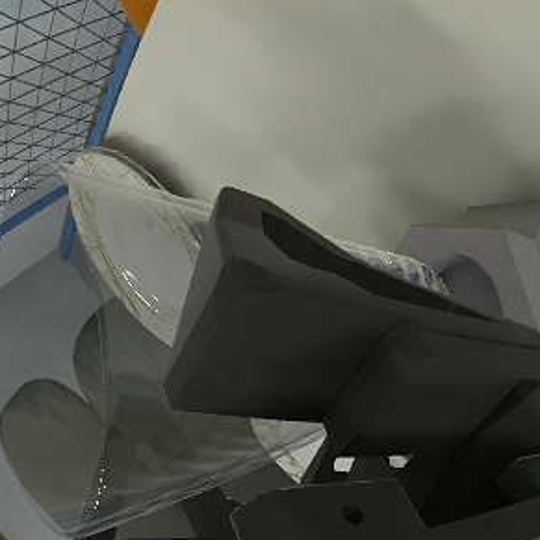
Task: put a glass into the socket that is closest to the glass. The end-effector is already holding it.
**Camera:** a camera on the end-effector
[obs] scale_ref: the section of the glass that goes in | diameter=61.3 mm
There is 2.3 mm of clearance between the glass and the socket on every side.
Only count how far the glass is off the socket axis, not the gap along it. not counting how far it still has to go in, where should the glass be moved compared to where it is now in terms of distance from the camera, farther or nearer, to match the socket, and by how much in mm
nearer, 7.9 mm
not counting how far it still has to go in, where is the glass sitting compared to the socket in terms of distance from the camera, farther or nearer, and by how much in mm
farther, 7.9 mm
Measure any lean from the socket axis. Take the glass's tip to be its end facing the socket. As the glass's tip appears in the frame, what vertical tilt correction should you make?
Tip tilted down
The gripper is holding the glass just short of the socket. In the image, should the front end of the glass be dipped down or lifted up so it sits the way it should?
down
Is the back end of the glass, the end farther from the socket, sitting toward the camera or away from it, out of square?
Toward the camera
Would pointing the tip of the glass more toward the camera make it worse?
No
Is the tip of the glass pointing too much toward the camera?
No
